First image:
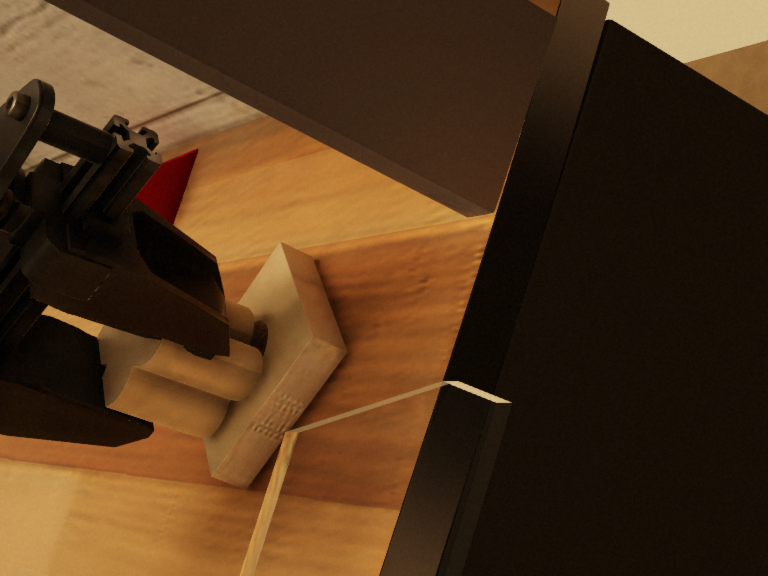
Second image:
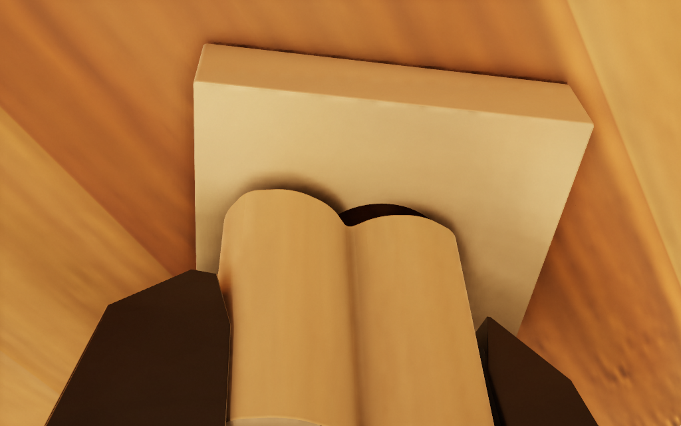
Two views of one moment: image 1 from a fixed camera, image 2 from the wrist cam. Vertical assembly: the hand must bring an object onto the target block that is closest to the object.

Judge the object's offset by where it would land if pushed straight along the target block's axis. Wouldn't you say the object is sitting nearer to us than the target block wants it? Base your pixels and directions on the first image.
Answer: No
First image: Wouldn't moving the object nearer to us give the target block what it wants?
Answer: Yes
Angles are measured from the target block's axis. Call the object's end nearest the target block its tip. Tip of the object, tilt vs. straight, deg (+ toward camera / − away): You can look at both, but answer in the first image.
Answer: -7°
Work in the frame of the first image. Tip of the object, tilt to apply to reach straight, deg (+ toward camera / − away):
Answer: 7°
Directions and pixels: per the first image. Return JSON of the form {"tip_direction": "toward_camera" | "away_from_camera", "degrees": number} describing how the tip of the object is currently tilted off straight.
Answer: {"tip_direction": "away_from_camera", "degrees": 7}
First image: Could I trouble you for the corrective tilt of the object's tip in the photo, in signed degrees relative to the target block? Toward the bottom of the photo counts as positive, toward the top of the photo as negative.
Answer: +3°
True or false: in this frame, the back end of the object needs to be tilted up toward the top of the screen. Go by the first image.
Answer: True
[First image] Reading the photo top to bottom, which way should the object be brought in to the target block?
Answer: Toward the top
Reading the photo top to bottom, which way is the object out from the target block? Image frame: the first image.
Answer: Toward the bottom
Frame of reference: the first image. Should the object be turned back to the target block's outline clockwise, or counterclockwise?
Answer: counterclockwise
